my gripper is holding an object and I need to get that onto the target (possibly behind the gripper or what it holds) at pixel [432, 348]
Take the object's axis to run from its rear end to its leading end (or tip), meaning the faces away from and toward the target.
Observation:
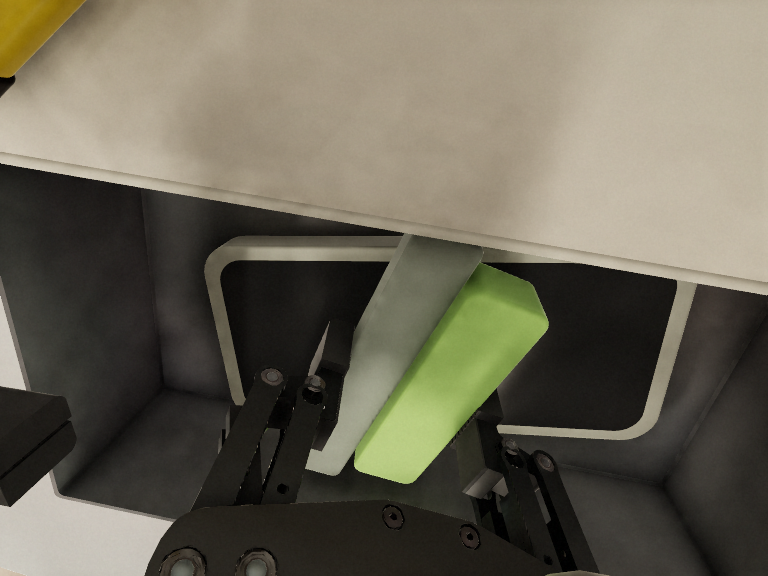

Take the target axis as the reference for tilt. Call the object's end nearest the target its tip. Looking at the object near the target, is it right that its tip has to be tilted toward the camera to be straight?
No
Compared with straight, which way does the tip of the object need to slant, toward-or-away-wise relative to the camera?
Away from the camera
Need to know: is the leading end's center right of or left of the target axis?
Left
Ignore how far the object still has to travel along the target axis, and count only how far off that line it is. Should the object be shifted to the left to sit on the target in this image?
No
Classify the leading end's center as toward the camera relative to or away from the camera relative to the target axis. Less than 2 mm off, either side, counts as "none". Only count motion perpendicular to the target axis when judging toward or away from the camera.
Toward
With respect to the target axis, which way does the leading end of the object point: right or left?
Left
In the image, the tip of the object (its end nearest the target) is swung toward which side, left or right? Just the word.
left
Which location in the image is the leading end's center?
[403, 367]
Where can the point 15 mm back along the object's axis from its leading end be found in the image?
[403, 407]
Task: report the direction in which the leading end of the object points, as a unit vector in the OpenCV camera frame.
[0.04, -0.58, 0.81]
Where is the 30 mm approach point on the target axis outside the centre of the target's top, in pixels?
[431, 403]
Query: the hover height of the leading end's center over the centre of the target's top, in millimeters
21 mm
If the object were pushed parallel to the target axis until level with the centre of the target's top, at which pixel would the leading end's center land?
[408, 334]
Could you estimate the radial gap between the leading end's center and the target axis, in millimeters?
10 mm
